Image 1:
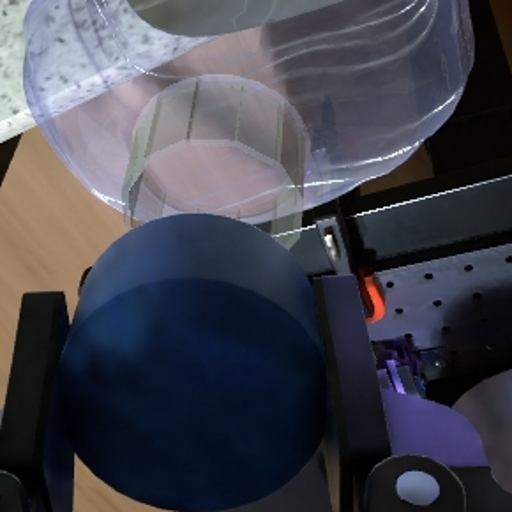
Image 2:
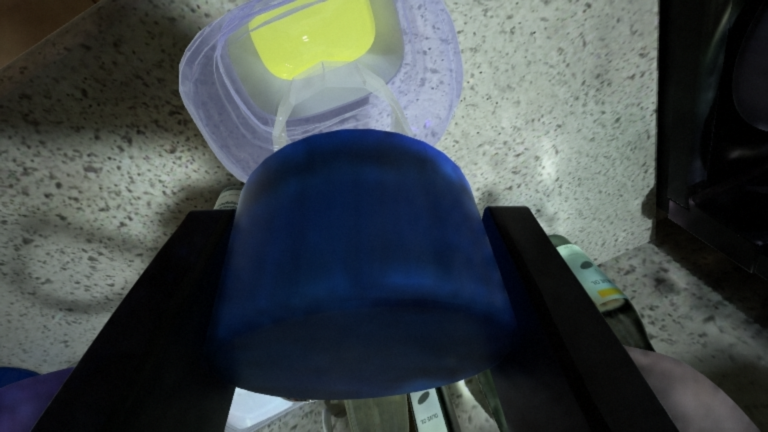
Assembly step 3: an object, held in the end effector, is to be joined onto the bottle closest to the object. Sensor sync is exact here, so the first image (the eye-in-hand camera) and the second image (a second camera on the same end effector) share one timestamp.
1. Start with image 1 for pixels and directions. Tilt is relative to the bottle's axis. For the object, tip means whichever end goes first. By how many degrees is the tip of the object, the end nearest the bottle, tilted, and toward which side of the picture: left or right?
2° to the left

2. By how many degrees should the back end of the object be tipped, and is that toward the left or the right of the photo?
2°, toward the left.

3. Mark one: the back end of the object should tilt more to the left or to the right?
left

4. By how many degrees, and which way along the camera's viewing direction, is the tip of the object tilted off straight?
17° away from the camera

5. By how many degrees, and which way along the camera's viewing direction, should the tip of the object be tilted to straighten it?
17° toward the camera
